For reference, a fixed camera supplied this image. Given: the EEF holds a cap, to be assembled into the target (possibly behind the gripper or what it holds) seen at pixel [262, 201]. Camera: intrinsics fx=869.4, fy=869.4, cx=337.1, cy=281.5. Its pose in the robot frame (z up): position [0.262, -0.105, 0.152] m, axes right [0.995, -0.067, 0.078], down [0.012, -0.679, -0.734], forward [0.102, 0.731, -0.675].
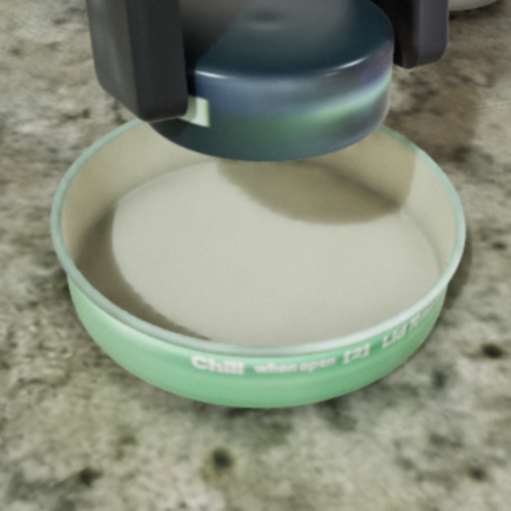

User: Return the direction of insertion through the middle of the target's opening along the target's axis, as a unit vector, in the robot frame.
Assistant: [0.00, 0.00, -1.00]
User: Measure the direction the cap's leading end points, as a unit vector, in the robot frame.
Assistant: [0.04, -0.07, -1.00]
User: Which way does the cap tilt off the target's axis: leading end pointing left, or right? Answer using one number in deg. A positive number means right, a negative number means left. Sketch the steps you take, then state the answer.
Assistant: Leading end at [266, 99]
10 mm back along its center line: [264, 41]
If it were straight, that would be at [267, 43]
The difference has a component of 2.6 px left
At about 6.46 px/mm, that's 2.6 / 6.46 = 0.4 mm
Its rear end leans asin(0.4 / 10) = 2° that way, so its leading end points right
Final answer: 2
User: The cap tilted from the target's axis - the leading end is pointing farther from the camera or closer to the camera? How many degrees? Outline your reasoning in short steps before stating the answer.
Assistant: Leading end at [266, 99]
10 mm back along its center line: [264, 41]
If it were straight, that would be at [267, 43]
The difference has a component of 2.0 px farther from the camera
At about 3.07 px/mm, that's 2.0 / 3.07 = 0.7 mm
Its rear end leans asin(0.7 / 10) = 4° that way, so its leading end points closer to the camera
Final answer: Closer, 4°
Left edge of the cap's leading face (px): [140, 98]
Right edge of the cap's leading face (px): [388, 100]
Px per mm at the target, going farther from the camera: 3.4
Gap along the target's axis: 20.9 mm
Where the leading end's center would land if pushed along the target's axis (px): [263, 201]
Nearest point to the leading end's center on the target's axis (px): [265, 99]
